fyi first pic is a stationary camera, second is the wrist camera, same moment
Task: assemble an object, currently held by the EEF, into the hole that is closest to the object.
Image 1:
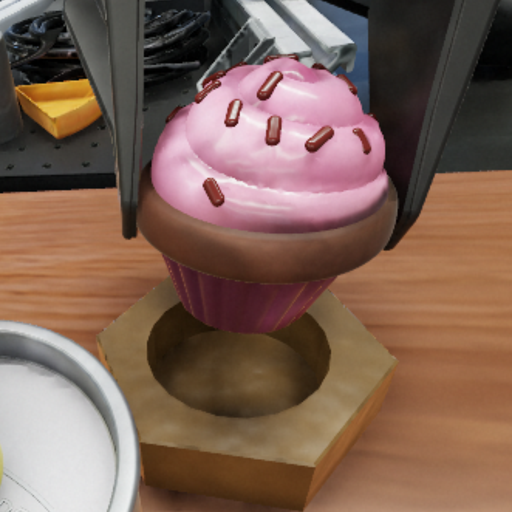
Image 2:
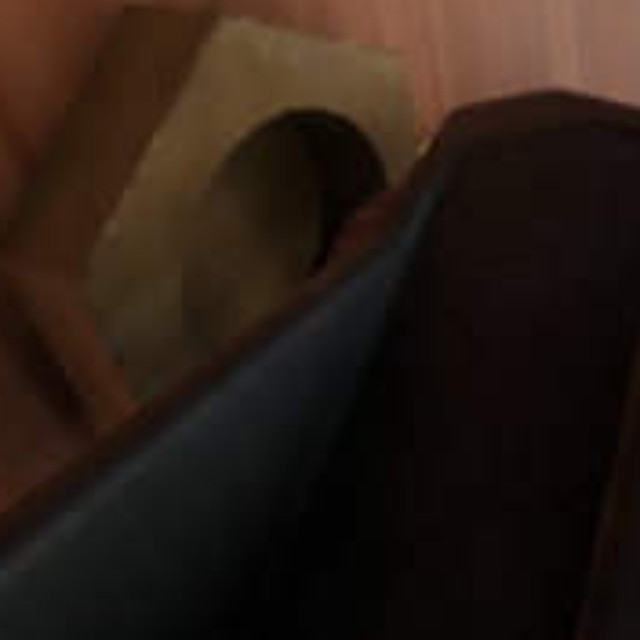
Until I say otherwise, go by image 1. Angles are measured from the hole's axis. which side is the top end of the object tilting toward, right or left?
right
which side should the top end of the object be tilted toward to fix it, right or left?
left
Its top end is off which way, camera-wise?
Away from the camera.
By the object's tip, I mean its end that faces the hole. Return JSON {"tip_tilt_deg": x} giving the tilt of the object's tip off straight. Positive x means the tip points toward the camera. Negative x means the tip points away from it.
{"tip_tilt_deg": 5}
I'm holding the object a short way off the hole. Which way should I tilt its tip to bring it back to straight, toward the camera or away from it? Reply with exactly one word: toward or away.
away
